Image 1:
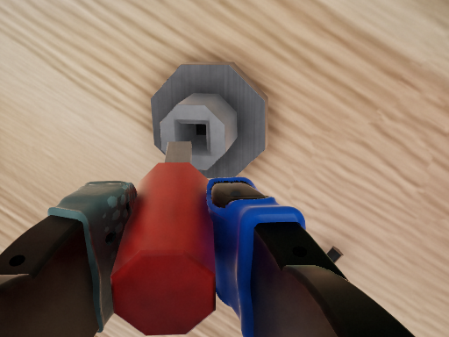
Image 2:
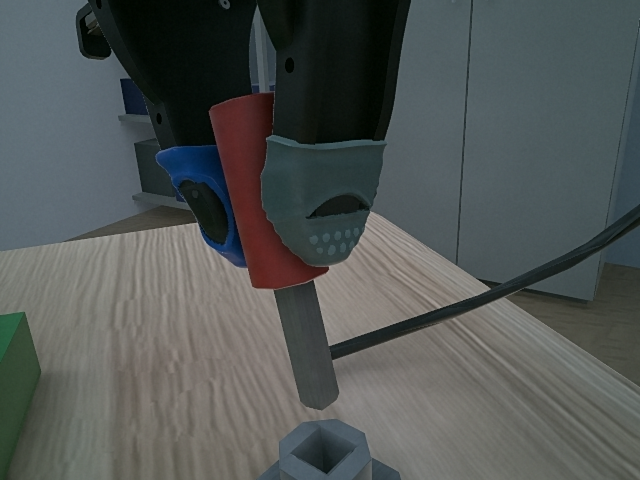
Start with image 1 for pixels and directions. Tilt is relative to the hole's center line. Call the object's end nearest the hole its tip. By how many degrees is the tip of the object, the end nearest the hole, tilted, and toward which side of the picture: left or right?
16° to the left

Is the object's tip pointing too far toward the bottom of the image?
No

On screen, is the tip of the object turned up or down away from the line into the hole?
up
